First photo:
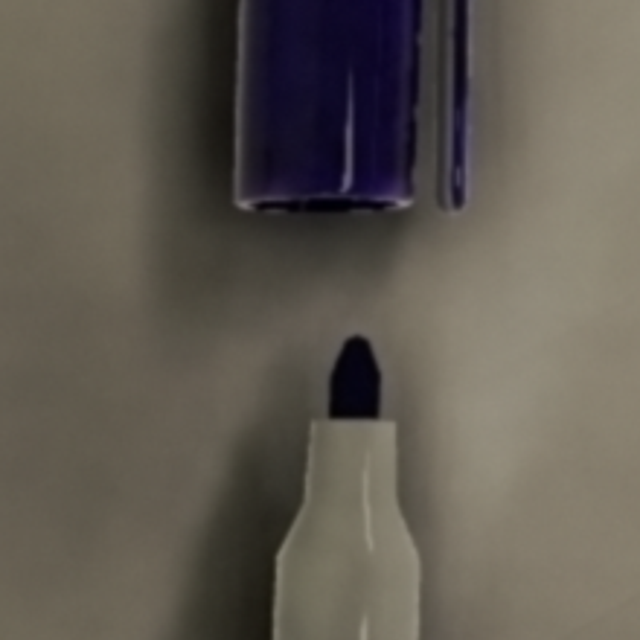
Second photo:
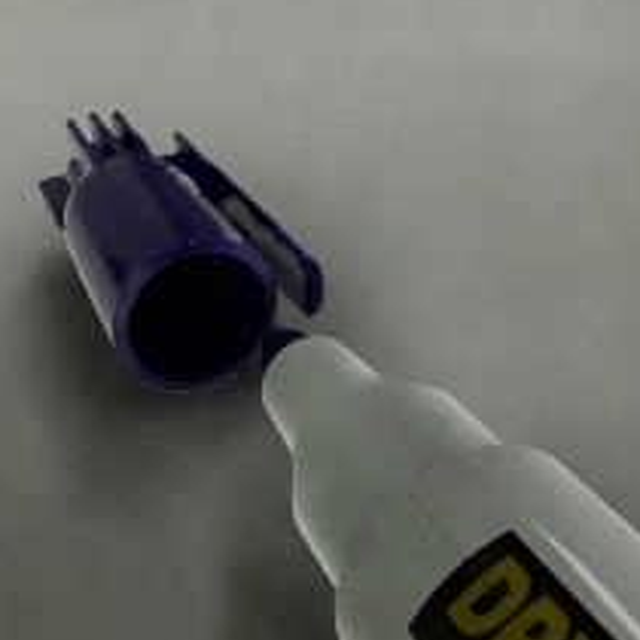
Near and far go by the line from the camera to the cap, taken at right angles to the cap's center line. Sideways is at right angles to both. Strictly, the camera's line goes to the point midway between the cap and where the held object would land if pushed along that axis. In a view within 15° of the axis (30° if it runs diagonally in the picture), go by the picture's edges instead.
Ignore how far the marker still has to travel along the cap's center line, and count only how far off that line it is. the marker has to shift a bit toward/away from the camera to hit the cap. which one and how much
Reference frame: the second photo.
away, 2 mm

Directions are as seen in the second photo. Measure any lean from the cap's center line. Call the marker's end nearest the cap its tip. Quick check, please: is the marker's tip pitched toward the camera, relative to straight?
No

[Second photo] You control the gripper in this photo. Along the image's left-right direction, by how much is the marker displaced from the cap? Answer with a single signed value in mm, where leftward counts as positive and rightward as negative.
-4 mm
